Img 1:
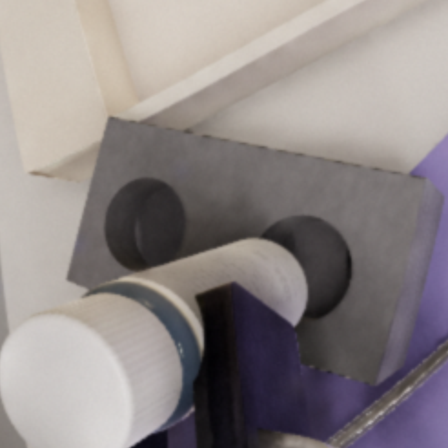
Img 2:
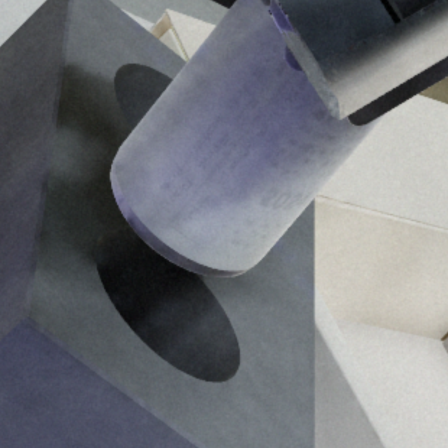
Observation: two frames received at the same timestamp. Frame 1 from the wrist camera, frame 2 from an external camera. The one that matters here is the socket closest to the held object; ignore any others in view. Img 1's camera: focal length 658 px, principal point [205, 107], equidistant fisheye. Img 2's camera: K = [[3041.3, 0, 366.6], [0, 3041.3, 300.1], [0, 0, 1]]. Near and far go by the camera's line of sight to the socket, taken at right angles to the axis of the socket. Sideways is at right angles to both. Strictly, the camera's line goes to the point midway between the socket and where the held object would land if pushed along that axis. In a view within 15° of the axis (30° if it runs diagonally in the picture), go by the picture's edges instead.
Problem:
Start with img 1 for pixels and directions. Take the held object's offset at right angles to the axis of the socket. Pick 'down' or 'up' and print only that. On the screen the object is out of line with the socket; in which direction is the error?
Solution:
down
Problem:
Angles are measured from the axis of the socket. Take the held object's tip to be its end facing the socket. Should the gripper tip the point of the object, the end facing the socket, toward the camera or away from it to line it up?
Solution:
Toward the camera
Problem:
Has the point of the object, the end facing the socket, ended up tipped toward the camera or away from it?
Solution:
Away from it
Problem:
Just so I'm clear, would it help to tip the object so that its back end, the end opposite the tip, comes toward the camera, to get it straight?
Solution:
No
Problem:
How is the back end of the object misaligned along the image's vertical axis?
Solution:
Tilted down
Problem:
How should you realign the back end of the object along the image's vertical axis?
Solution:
Tilt it up
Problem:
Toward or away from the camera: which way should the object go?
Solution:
Toward the camera
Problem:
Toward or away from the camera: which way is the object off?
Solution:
Away from the camera
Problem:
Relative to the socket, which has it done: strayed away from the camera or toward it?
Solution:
away
